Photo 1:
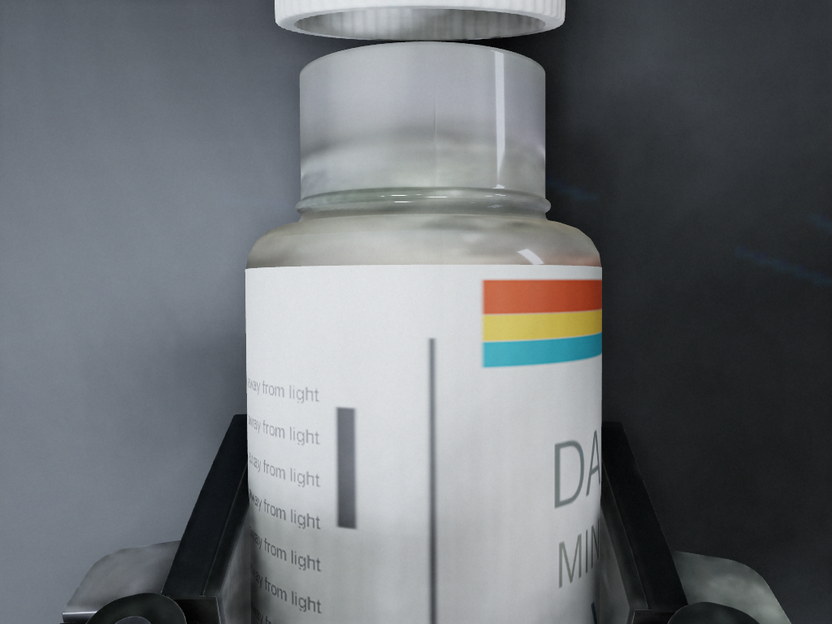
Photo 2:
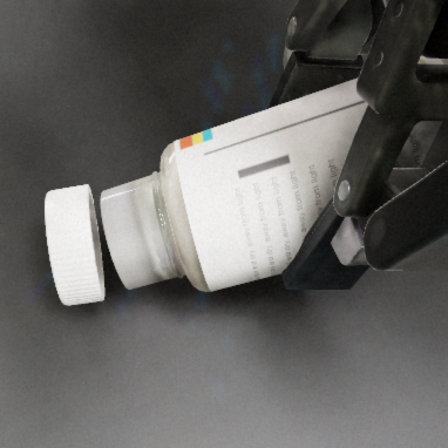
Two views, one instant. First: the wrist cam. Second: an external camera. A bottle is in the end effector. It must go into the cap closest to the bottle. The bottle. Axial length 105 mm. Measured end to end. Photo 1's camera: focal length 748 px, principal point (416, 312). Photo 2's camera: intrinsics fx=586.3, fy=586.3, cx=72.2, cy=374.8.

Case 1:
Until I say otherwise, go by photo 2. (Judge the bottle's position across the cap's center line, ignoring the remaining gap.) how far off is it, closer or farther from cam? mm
farther, 1 mm
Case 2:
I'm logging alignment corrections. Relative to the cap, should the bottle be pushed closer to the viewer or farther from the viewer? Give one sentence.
It should be pushed closer to the viewer.
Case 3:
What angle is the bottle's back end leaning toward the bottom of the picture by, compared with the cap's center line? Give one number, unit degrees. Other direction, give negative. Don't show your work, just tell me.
-8
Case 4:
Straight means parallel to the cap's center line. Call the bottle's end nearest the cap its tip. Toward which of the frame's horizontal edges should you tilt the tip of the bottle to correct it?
Toward the top edge
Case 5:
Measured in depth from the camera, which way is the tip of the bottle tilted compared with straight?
Away from the camera
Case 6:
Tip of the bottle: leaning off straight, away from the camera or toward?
Away
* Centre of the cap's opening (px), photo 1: (419, 26)
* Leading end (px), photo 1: (422, 81)
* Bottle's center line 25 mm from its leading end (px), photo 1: (423, 255)
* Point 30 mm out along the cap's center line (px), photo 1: (419, 239)
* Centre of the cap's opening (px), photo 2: (96, 243)
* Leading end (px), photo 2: (117, 240)
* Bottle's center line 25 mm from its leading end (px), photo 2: (188, 219)
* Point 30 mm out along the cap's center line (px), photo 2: (183, 230)
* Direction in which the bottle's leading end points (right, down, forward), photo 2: [-0.92, 0.21, 0.32]
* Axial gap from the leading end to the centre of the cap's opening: 7 mm
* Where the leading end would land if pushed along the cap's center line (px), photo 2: (96, 243)
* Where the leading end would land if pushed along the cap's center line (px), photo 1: (422, 27)
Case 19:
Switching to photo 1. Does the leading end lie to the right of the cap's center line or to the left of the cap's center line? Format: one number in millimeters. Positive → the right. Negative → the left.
0
